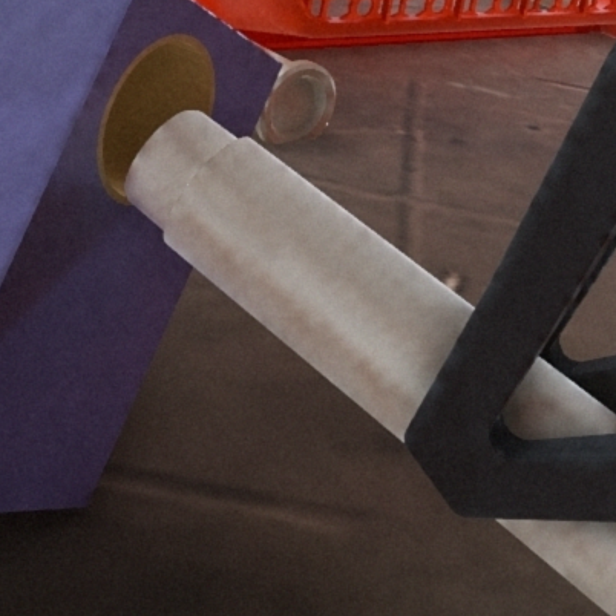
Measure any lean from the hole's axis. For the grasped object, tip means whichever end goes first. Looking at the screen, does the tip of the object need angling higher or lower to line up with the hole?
Lower
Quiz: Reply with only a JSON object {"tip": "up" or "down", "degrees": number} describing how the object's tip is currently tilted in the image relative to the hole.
{"tip": "up", "degrees": 14}
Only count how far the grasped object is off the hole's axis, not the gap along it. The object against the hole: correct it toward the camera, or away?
away
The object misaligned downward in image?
Yes
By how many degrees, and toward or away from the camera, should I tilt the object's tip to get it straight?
12 degrees, away from the camera.
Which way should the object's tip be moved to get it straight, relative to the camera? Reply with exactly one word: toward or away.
away
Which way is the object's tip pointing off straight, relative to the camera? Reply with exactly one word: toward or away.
toward
